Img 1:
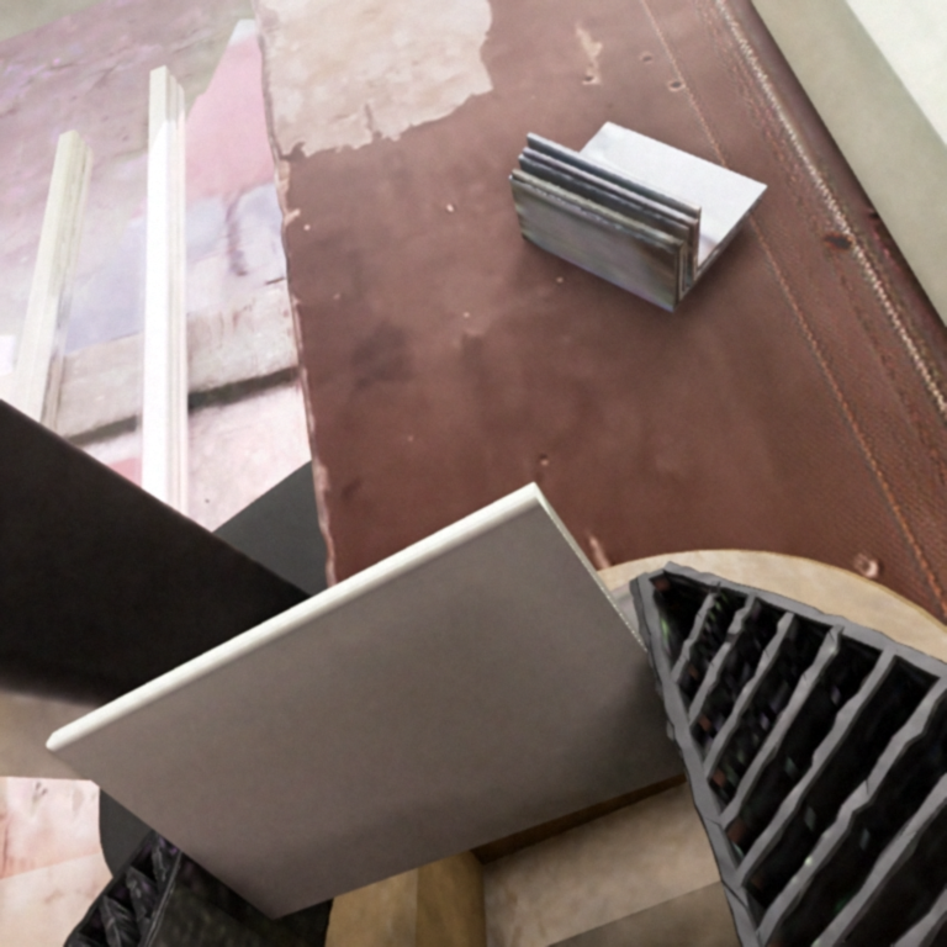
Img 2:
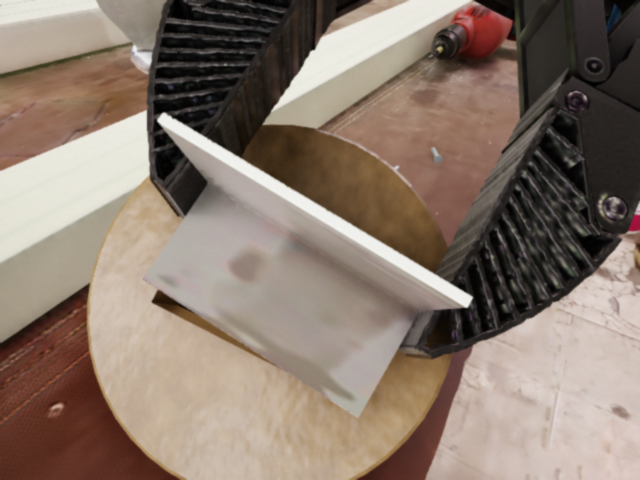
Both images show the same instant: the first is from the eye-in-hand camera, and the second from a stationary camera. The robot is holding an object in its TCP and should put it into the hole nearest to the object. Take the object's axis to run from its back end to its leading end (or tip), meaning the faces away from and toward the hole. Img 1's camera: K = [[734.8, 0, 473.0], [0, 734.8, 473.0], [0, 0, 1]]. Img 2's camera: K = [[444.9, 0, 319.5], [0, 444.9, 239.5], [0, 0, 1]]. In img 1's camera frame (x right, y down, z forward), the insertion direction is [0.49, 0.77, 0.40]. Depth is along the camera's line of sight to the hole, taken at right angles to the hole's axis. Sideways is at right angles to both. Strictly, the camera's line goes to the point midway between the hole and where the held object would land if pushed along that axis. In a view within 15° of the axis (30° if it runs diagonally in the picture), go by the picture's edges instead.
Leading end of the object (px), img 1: (478, 741)
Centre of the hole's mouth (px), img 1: (599, 807)
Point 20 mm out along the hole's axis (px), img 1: (533, 716)
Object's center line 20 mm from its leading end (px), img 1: (384, 638)
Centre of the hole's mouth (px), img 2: (267, 298)
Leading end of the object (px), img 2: (282, 292)
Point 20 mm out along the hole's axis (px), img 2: (253, 293)
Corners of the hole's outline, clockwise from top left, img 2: (202, 206), (387, 293), (339, 399), (151, 302)
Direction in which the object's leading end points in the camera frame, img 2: [0.00, 0.17, 0.98]
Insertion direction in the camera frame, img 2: [0.06, 0.19, 0.98]
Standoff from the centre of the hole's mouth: 23 mm
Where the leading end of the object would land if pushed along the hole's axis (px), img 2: (294, 298)
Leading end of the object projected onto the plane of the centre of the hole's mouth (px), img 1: (559, 845)
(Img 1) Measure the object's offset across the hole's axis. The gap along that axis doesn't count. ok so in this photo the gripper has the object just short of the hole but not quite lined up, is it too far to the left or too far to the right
too far to the left
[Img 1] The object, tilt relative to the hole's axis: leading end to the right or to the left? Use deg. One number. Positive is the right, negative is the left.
3
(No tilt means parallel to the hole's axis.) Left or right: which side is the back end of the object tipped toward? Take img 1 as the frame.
Left
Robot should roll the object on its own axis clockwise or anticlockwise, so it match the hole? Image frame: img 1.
anticlockwise
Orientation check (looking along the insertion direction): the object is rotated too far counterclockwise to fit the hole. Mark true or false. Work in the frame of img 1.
False
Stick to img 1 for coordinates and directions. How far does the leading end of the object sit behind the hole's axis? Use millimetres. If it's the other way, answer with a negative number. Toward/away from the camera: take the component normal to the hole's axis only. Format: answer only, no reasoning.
0
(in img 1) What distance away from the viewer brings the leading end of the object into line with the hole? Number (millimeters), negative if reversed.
0
